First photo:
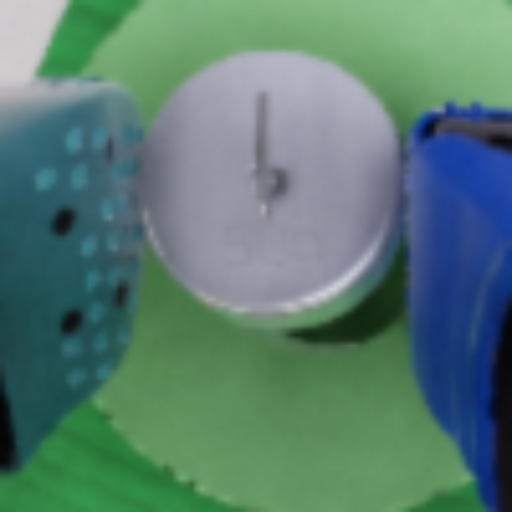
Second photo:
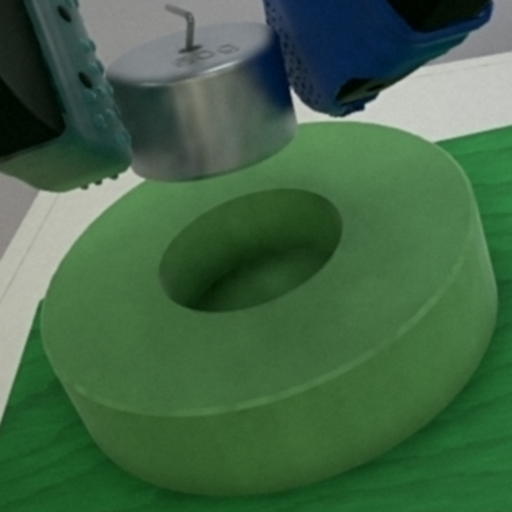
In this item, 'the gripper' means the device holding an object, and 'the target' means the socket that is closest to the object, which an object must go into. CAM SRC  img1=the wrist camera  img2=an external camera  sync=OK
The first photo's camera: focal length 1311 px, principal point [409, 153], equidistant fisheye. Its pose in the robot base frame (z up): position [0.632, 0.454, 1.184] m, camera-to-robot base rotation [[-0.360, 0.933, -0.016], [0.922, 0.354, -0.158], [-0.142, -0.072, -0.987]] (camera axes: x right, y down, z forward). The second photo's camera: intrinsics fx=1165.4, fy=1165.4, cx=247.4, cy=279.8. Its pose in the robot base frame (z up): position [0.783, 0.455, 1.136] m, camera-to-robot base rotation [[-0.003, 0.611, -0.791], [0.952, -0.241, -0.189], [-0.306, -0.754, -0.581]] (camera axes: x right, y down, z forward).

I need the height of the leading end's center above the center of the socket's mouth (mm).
16.9

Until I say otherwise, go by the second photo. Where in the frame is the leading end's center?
[214, 148]

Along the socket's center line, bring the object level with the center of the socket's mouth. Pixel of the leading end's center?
[250, 240]

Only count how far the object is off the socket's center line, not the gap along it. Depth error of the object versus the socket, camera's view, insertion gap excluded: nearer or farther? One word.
farther

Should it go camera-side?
Yes.

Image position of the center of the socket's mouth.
[249, 247]

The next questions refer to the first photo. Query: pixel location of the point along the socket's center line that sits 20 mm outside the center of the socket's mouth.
[267, 221]

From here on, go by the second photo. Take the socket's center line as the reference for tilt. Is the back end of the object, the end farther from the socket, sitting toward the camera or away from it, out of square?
Away from it

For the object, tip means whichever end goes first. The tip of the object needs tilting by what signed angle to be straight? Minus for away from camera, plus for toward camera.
-9.8°

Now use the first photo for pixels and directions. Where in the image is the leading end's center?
[282, 208]

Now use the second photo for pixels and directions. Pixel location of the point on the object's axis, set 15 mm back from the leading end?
[189, 47]

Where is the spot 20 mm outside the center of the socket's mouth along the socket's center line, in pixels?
[205, 136]

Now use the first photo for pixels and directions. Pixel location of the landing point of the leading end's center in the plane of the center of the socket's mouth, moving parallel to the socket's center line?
[318, 213]

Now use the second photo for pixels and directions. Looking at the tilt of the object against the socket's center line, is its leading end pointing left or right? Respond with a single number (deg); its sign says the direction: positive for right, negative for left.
-7.2

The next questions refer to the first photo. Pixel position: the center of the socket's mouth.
[310, 225]

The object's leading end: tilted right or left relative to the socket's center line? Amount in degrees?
8.6° left
